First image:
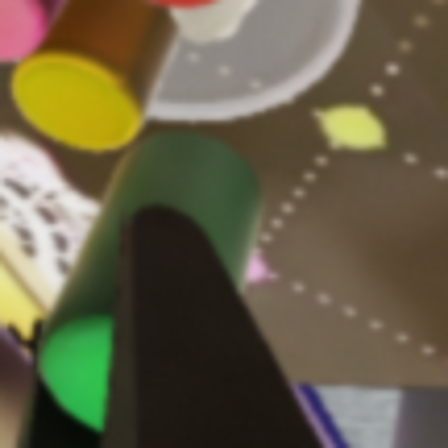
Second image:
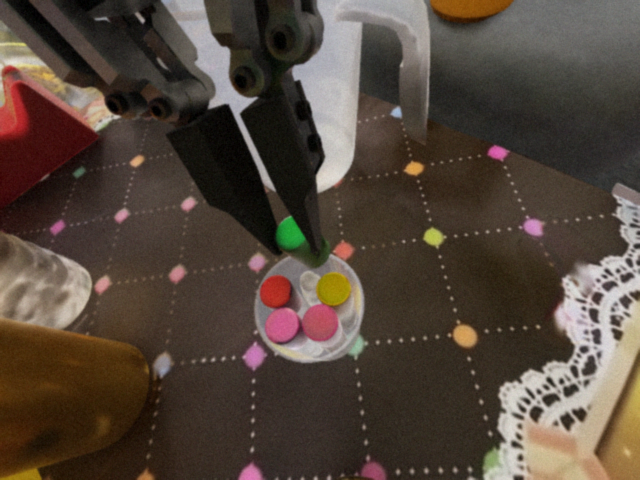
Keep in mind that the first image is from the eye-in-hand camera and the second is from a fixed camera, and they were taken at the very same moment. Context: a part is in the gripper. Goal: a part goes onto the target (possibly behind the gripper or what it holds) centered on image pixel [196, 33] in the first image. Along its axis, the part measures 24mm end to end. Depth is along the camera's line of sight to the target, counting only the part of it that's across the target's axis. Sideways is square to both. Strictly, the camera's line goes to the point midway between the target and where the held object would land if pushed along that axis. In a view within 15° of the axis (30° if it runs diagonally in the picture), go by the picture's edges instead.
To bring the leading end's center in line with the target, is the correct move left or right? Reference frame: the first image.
Left

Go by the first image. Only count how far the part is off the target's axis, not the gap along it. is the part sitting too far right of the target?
yes

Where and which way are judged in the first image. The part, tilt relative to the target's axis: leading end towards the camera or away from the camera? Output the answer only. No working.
Away

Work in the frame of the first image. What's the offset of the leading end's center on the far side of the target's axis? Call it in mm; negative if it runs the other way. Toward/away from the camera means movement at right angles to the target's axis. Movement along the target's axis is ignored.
7.3

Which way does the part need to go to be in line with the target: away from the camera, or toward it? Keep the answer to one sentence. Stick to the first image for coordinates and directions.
It needs to go toward the camera.

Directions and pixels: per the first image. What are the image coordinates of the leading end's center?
[189, 193]

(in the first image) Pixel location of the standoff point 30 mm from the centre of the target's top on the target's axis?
[102, 260]

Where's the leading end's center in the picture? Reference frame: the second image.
[313, 252]

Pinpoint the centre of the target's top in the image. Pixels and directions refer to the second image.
[306, 276]

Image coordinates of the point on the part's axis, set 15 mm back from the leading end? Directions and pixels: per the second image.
[300, 240]

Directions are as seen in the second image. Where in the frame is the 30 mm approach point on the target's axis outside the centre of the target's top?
[292, 253]

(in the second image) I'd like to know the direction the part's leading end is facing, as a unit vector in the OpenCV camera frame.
[0.36, 0.37, 0.85]

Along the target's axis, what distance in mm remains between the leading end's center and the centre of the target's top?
15.2 mm

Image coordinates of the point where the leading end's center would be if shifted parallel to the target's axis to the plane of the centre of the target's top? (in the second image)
[319, 263]

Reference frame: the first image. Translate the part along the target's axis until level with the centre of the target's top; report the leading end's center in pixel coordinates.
[225, 89]
